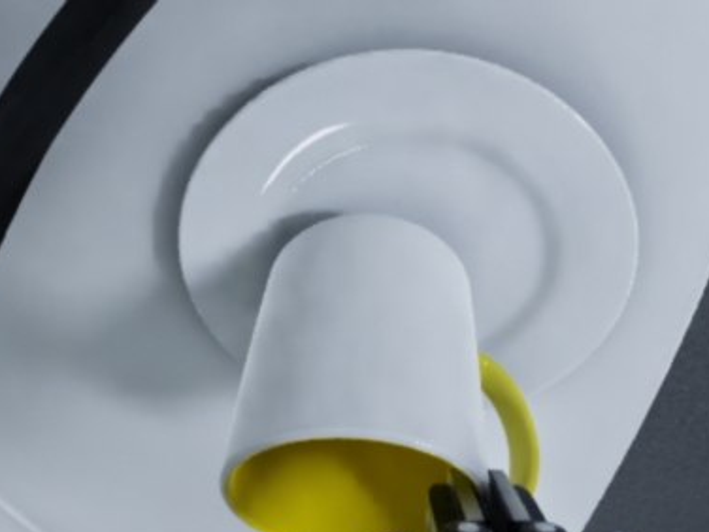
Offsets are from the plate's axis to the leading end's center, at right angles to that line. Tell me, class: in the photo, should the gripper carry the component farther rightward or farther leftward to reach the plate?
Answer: It should carry it farther rightward.

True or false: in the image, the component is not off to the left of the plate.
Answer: False

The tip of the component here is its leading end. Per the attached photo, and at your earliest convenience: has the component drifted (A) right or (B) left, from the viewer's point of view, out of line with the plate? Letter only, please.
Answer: B

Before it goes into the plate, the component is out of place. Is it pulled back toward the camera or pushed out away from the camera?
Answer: Pushed out

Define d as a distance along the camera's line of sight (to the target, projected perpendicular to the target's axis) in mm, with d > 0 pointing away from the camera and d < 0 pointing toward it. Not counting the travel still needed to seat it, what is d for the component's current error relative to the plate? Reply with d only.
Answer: 6.9

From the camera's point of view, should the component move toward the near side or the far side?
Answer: Toward the near side.
